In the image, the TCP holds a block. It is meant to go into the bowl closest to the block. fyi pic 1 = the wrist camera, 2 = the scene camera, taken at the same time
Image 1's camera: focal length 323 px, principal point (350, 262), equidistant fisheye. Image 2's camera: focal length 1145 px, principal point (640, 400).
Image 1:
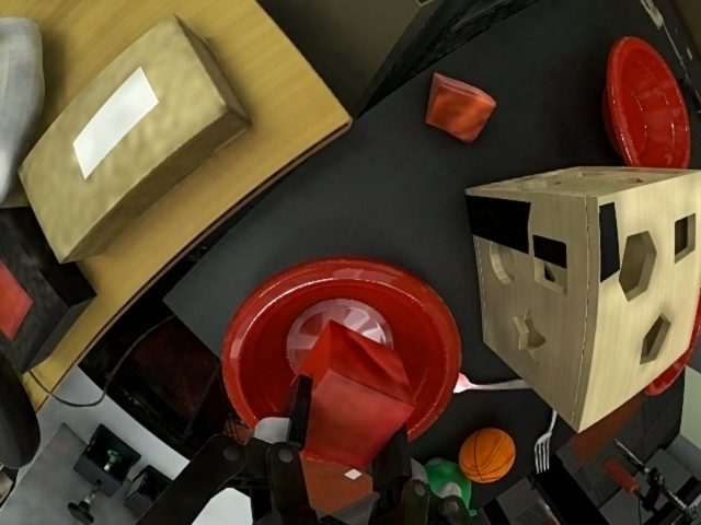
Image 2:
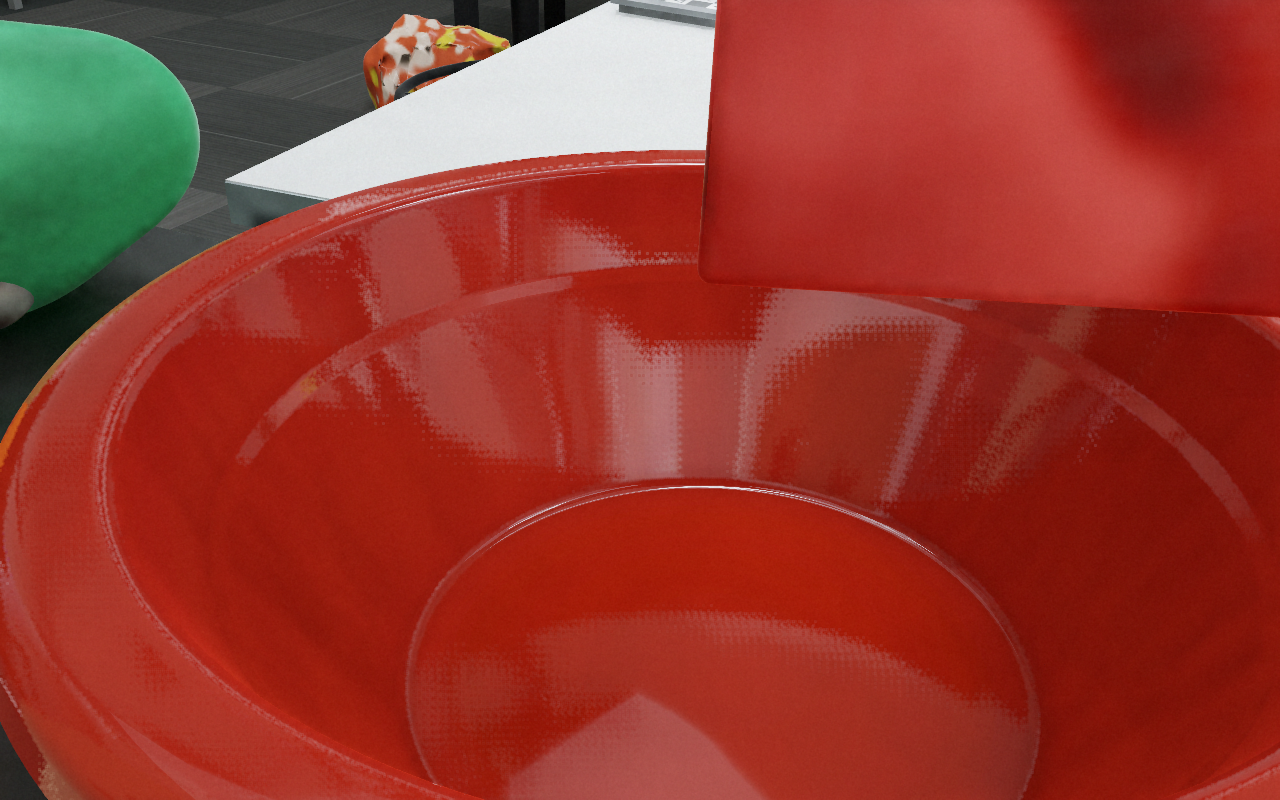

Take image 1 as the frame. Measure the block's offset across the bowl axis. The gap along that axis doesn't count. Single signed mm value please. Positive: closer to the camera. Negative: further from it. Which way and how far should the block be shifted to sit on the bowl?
-31.9
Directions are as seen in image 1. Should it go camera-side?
No.
